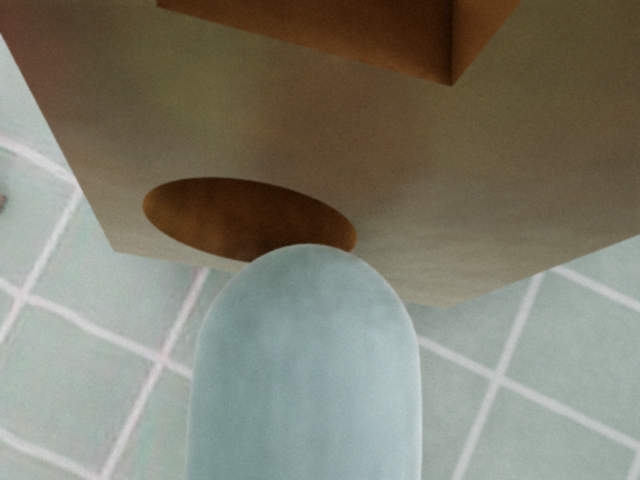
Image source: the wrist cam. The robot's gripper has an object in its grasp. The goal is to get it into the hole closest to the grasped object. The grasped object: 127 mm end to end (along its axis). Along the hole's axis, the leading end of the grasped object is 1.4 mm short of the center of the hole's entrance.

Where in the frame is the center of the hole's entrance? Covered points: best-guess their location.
[252, 230]
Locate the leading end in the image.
[311, 247]
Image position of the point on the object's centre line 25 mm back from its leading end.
[304, 428]
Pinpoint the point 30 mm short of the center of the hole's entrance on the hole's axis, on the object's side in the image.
[215, 449]
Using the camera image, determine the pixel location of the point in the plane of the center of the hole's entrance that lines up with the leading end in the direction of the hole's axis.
[313, 238]
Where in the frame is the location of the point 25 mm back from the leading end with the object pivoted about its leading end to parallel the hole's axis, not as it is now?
[290, 427]
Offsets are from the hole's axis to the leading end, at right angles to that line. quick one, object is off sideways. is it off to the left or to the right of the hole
to the right
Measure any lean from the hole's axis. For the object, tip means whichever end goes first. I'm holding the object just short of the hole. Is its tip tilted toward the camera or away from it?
Toward the camera.
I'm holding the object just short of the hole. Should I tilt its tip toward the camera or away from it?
Away from the camera.
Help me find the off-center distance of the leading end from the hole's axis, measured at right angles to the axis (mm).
9.1 mm
